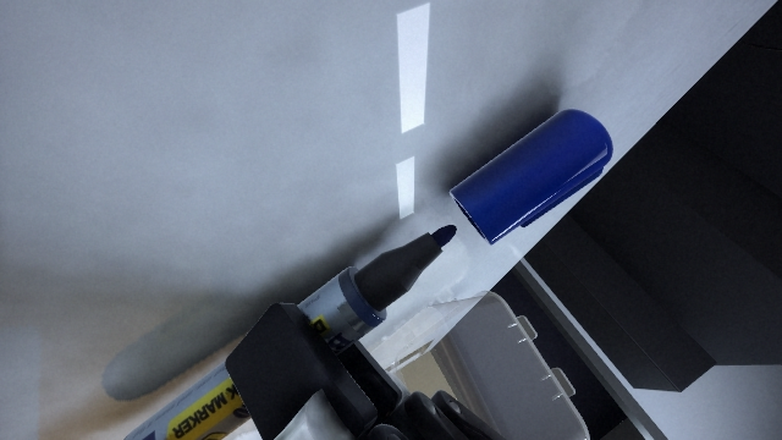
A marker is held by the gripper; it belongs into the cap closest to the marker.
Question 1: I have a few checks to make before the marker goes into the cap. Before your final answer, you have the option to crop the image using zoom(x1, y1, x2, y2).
zoom(380, 160, 510, 290)
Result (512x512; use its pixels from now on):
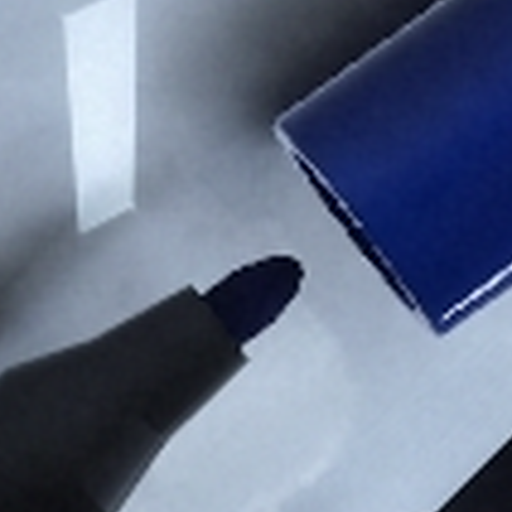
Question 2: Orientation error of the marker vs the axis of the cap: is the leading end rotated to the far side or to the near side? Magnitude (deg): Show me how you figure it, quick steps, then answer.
If it were straight, the marker would be seen about 90° from end-on
It's seen about 85° from end-on
Its back end leans 90 - 85 = 5° to the near side, so its leading end points to the far side
Final answer: far side, 5°
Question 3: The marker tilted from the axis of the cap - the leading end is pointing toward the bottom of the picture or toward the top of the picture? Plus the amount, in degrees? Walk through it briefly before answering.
Leading end at (300, 261)
20 mm back along its center line: (73, 430)
If it were straight, that would be at (73, 423)
The difference has a component of 5.9 px toward the bottom of the picture
At about 14.03 px/mm, that's 5.9 / 14.03 = 0.4 mm
Its back end leans asin(0.4 / 20) = 1° that way, so its leading end points toward the top of the picture
Final answer: up, 1°
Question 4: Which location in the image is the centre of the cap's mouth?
(352, 229)
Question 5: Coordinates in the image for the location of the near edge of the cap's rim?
(358, 225)
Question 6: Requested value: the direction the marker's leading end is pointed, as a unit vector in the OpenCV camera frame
[0.79, -0.61, -0.08]
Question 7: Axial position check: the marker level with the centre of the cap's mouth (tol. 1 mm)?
no
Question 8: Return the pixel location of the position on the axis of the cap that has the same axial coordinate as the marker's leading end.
(303, 264)
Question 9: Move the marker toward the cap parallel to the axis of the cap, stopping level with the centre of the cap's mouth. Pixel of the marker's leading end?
(347, 228)
